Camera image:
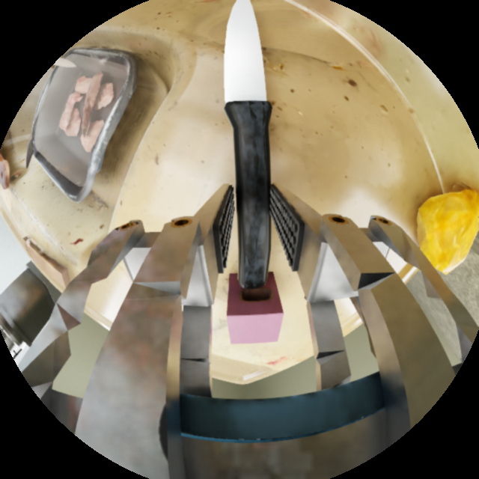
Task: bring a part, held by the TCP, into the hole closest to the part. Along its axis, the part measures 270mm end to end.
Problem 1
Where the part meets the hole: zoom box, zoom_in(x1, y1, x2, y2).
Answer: zoom_in(170, 170, 330, 330)
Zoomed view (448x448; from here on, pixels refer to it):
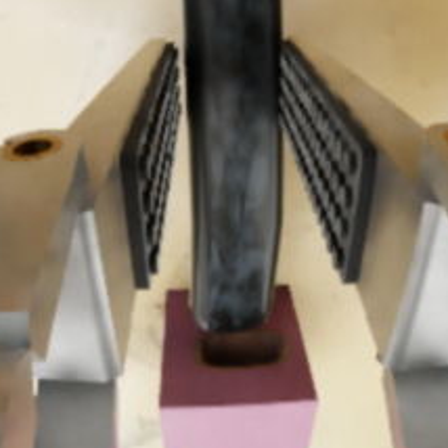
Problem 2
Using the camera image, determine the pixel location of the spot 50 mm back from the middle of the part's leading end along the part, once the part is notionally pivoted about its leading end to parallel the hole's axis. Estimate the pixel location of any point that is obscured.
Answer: (230, 186)
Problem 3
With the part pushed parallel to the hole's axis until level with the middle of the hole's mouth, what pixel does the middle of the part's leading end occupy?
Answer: (230, 331)
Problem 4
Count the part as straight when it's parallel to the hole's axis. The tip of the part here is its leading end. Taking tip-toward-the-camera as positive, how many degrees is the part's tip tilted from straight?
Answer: -2 degrees
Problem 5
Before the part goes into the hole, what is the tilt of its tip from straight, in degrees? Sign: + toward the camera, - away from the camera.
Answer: -2°
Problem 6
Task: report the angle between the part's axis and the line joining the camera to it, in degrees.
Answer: 47 degrees
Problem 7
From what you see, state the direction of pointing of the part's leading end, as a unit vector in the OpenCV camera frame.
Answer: [0.04, 0.88, 0.47]
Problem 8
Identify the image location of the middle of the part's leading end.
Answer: (230, 324)
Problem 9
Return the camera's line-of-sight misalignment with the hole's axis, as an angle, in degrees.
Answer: 45 degrees
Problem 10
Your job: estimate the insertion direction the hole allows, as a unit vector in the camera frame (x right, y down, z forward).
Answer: [0.04, 0.89, 0.45]
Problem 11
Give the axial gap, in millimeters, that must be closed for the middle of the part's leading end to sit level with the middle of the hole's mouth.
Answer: 3.4 mm
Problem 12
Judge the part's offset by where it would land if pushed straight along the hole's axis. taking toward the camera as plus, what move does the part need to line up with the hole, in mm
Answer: +8.1 mm
